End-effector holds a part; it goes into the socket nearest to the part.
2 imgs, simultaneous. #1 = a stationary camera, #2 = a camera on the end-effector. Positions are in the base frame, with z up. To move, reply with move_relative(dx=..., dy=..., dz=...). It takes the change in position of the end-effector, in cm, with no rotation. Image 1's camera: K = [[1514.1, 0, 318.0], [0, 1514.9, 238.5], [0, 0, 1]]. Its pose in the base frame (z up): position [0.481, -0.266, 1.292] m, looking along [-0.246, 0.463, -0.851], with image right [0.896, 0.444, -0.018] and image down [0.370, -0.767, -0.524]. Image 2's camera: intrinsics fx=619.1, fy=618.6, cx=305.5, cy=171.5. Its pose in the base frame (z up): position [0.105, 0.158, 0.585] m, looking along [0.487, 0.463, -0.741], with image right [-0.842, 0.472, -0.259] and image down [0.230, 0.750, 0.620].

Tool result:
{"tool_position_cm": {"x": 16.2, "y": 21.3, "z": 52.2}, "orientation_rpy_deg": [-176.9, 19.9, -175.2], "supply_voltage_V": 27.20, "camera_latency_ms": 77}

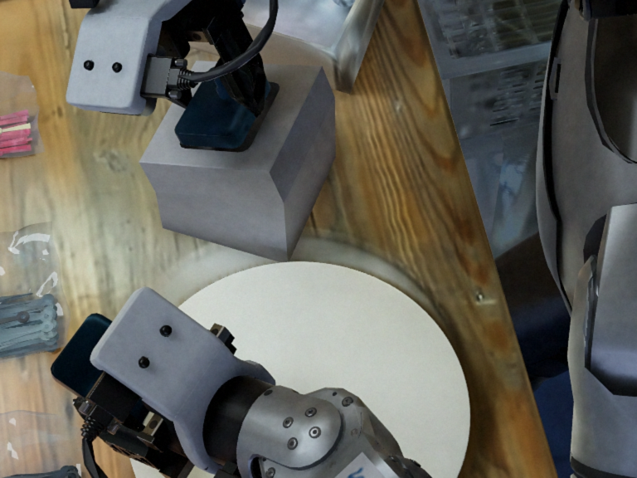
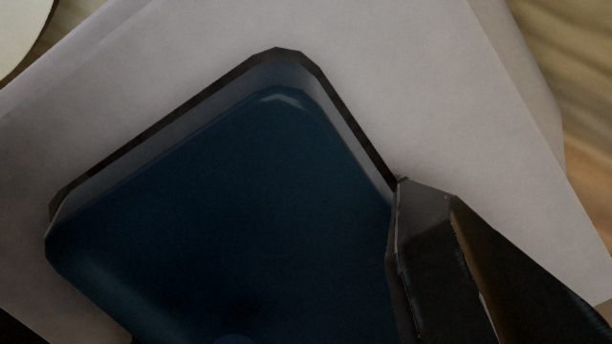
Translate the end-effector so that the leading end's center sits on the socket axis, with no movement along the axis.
move_relative(dx=0.1, dy=0.2, dz=0.0)
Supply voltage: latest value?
27.20 V
